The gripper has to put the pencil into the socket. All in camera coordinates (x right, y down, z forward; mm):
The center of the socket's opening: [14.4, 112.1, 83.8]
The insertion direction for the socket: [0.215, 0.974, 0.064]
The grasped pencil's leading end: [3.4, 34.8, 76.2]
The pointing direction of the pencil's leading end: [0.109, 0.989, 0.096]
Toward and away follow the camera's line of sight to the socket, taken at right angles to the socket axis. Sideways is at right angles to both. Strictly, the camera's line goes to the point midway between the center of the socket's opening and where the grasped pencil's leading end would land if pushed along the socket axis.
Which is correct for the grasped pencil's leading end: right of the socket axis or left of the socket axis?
Right

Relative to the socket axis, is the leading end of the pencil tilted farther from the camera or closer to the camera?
Farther

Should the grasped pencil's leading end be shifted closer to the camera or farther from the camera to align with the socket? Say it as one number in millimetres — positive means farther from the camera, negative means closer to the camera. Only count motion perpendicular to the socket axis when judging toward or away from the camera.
3.2

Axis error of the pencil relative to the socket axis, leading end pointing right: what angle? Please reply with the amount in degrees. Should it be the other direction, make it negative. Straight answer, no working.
-6
